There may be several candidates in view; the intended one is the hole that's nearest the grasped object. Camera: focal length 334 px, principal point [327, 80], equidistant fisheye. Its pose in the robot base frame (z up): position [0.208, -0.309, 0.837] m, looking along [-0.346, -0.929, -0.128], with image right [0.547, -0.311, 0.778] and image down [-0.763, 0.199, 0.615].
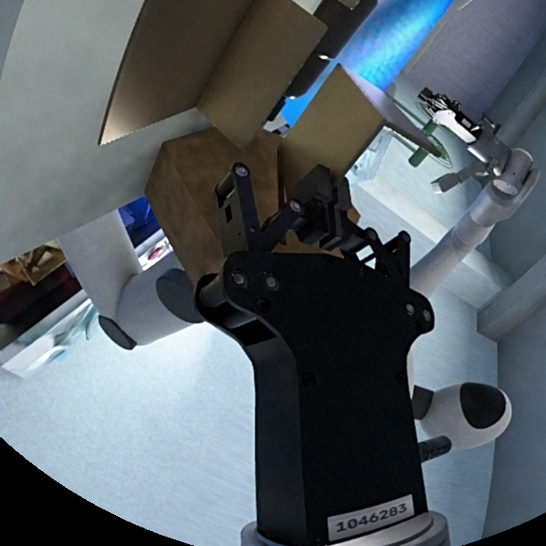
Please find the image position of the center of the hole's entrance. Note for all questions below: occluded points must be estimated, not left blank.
[280, 189]
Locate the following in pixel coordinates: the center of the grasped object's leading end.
[285, 183]
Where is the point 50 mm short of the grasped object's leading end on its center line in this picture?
[336, 115]
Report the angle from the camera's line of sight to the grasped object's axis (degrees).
61.9°
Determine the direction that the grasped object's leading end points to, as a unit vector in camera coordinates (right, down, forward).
[-0.57, 0.80, 0.17]
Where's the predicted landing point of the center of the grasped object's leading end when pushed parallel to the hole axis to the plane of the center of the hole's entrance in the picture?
[276, 194]
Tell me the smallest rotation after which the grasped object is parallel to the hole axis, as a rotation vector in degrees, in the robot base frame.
[0, -1, 11]
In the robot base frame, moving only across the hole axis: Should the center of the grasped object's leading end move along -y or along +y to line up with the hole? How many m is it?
-y, 0.0066 m
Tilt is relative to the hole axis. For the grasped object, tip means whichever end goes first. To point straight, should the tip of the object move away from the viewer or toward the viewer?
away
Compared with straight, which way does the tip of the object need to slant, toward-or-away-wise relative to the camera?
Away from the camera
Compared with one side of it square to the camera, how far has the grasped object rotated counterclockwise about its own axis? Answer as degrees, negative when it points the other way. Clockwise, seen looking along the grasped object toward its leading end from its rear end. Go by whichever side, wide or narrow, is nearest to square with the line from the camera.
26.5
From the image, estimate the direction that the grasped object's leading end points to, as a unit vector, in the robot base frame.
[-0.98, 0.18, 0.03]
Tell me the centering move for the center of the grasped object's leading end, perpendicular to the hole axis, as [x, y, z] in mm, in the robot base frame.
[0.0, -6.6, 0.0]
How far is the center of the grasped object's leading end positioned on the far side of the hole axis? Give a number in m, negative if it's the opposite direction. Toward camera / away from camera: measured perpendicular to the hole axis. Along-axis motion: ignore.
-0.0066
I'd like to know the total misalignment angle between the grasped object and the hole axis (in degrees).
10.7°
